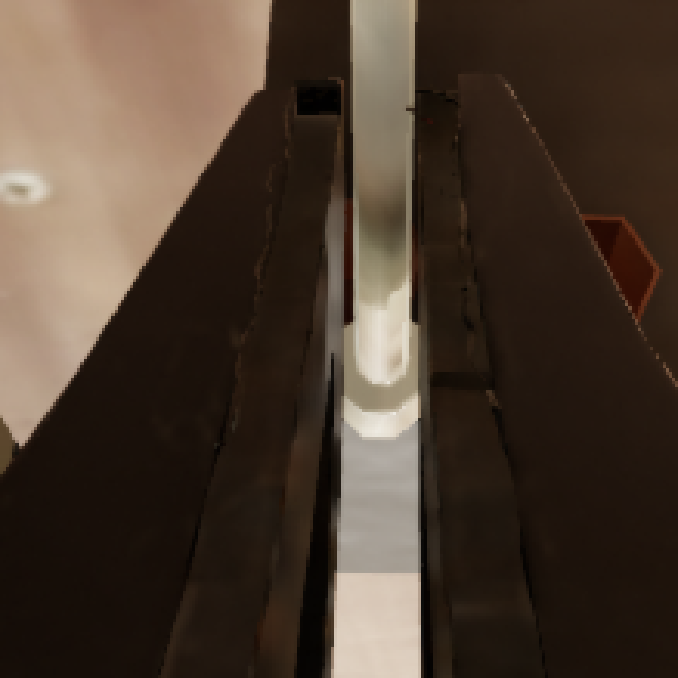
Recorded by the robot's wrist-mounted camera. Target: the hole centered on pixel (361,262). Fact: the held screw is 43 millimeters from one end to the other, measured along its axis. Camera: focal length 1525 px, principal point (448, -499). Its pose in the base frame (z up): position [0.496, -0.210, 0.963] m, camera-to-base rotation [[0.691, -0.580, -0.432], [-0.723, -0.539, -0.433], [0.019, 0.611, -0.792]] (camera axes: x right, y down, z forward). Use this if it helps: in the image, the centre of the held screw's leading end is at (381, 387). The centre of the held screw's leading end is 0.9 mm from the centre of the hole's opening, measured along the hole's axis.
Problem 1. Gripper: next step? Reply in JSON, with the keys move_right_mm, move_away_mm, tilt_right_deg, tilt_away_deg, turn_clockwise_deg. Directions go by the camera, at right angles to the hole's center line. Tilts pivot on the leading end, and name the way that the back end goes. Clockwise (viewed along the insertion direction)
{"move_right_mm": -2.6, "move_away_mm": 8.3, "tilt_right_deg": 5, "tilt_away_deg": -6, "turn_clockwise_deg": 0}
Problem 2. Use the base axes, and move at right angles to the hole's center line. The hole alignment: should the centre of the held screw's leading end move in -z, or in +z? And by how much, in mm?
8.6 mm -z
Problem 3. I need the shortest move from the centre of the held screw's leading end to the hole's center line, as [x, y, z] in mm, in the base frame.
[-0.9, 1.2, -8.6]
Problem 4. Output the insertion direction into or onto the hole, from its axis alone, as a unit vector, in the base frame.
[-0.79, -0.62, 0.00]
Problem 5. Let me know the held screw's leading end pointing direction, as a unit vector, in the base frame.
[-0.74, -0.66, 0.12]
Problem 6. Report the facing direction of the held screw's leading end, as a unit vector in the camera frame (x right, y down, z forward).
[-0.03, 0.86, 0.51]
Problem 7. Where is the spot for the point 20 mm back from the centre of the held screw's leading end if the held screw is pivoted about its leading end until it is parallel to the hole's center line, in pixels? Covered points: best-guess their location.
(406, 235)
